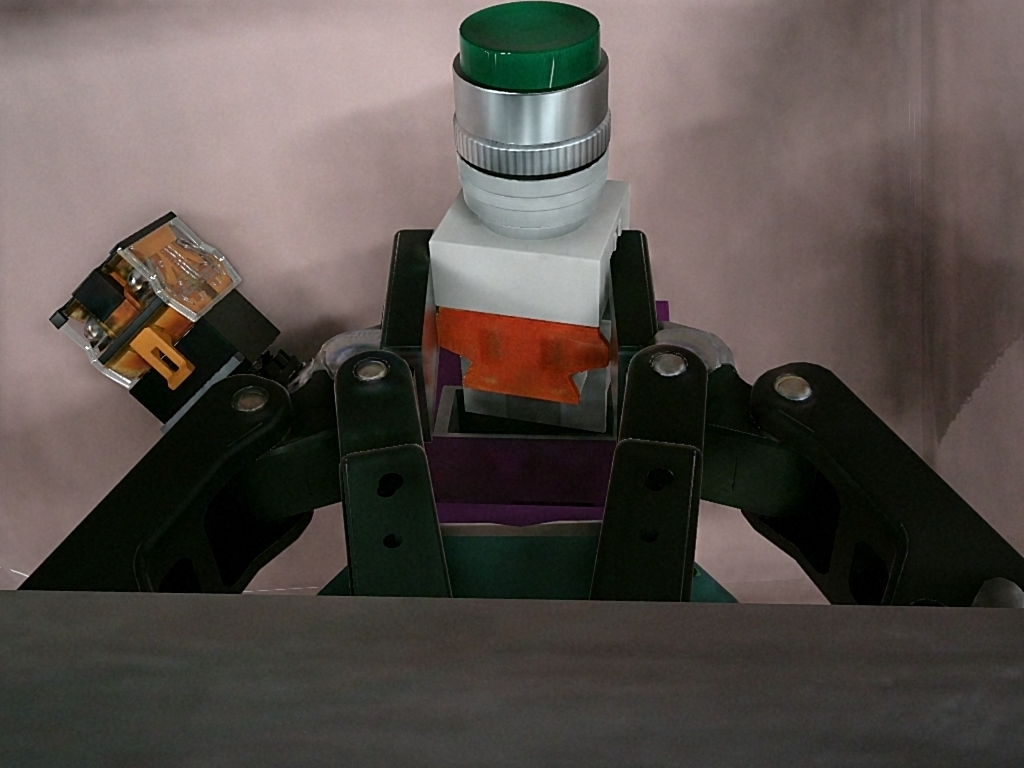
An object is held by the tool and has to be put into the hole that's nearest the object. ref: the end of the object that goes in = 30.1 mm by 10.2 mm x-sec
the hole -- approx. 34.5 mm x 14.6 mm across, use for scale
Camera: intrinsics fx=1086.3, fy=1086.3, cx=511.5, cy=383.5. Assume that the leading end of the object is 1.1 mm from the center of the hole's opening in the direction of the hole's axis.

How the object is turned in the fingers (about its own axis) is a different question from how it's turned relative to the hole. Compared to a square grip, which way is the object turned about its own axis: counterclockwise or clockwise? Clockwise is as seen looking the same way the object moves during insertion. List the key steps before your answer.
Across its leading end, its midline runs from [471, 396] to [609, 417]
Square in the fingers, that would run from [468, 408] to [611, 405]
So it's rolled about 15° clockwise
Final answer: Clockwise
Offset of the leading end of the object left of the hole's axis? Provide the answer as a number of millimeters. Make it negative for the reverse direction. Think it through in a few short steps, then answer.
Leading end at [539, 407], hole at [532, 412]
Gap along the axis ≈ 1.1 mm
Pushed straight in, it lands at [539, 411]
Its miss has a component of 7.6 px right
Scale that way ≈ 4.72 px/mm
Offset = 7.6 / 4.72 = 1.6 mm
Final answer: -1.6
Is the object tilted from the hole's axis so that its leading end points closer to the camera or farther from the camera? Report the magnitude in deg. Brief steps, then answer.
Leading end at [539, 407]
50 mm back along its center line: [534, 198]
If it were straight, that would be at [533, 195]
The difference has a component of 3.1 px closer to the camera
At about 2.63 px/mm, that's 3.1 / 2.63 = 1.2 mm
Its tail end leans asin(1.2 / 50) = 1° that way, so its leading end points farther from the camera
Final answer: 1° farther
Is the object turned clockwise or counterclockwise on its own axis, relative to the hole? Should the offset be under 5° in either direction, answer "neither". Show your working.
Across its leading end, its midline runs from [471, 396] to [609, 417]
Matched to the hole, that would run from [469, 405] to [611, 408]
So it's rolled about 11° clockwise
Final answer: Clockwise
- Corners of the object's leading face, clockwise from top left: [478, 382], [614, 402], [604, 433], [464, 411]
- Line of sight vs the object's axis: 49°
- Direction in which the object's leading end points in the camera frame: [0.04, 0.77, 0.63]
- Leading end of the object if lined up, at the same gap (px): [532, 408]
